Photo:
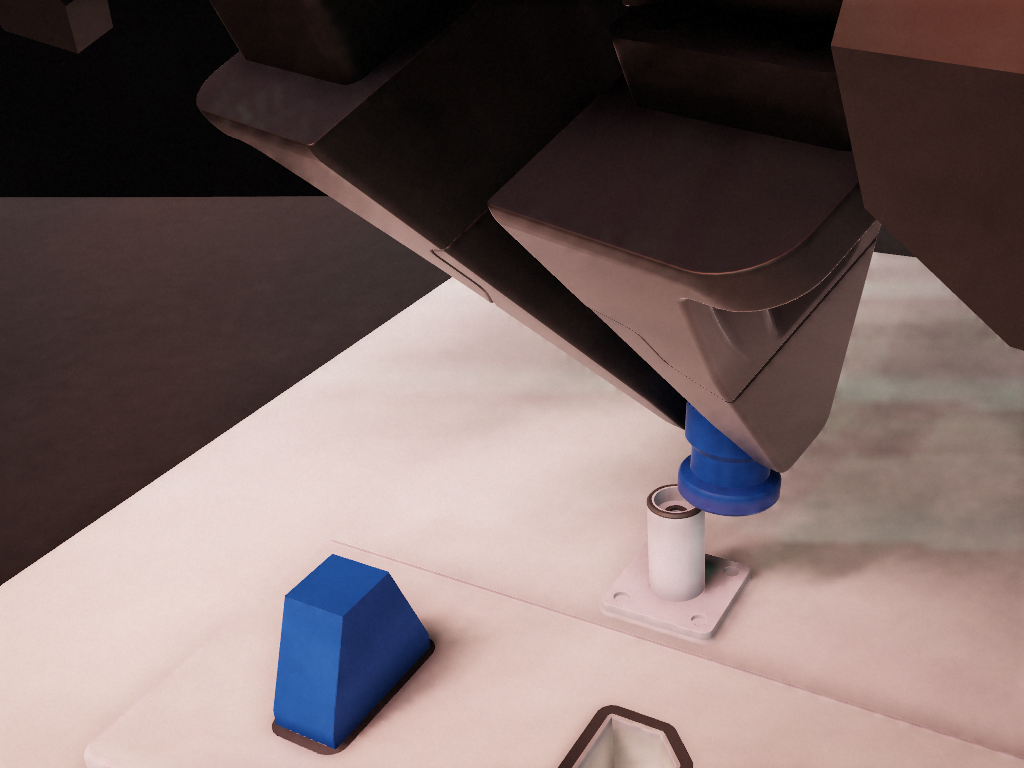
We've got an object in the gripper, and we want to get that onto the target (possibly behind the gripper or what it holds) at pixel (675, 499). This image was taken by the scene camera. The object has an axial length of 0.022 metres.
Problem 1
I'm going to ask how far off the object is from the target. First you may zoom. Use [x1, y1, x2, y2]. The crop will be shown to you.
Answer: [620, 340, 890, 610]
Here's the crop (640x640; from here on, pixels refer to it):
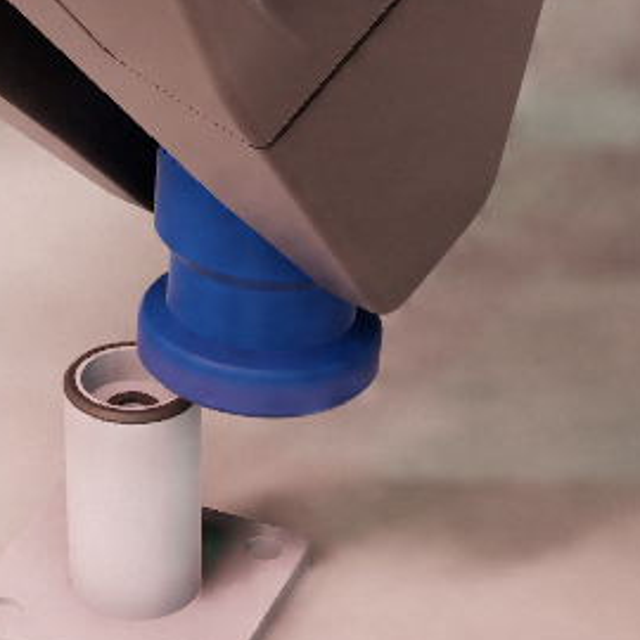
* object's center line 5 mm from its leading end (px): [262, 285]
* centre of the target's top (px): [132, 376]
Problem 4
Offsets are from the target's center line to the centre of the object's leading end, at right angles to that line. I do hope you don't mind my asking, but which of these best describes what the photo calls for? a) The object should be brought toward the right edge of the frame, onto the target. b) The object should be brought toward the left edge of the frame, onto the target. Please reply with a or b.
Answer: b
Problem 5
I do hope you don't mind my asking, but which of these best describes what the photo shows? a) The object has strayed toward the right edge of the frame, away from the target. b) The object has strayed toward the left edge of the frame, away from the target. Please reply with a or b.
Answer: a
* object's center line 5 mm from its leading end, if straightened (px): [256, 287]
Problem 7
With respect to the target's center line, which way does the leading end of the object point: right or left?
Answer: left
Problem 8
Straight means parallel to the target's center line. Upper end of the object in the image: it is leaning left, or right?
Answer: right
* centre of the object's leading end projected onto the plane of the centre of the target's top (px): [255, 379]
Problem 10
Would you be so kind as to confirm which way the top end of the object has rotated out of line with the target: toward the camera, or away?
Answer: Away
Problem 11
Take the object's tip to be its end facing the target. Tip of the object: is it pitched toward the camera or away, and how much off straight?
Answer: Toward, 3.1°
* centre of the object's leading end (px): [256, 358]
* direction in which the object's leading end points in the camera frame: [0.01, 0.90, 0.43]
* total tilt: 4.8 degrees
